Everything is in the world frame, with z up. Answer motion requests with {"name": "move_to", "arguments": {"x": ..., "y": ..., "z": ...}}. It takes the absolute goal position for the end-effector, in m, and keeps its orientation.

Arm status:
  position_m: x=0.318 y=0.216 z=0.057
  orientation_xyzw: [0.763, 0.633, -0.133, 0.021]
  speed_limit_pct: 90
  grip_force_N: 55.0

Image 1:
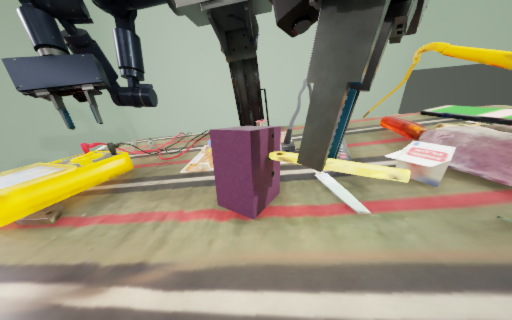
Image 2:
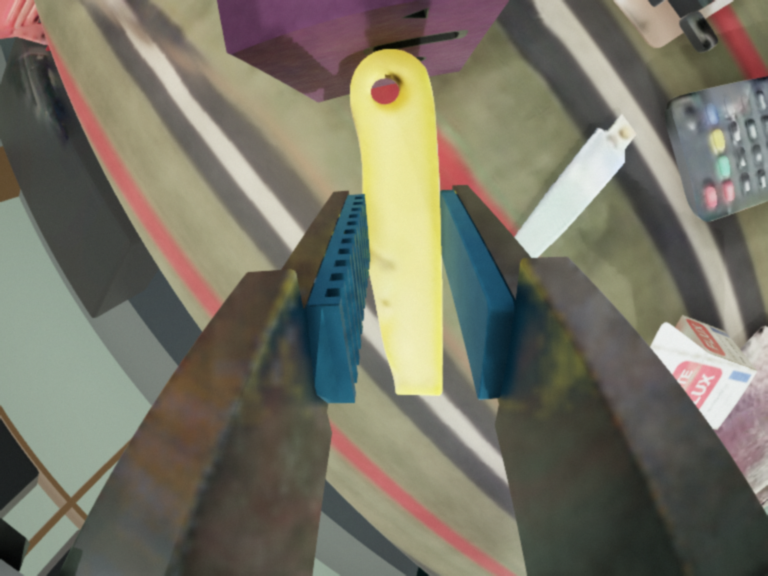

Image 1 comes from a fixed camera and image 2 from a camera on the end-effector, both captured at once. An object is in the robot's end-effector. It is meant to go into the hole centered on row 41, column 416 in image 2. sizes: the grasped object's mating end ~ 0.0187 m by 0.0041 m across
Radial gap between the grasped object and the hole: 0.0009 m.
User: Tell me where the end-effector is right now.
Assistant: x=0.318 y=0.216 z=0.057
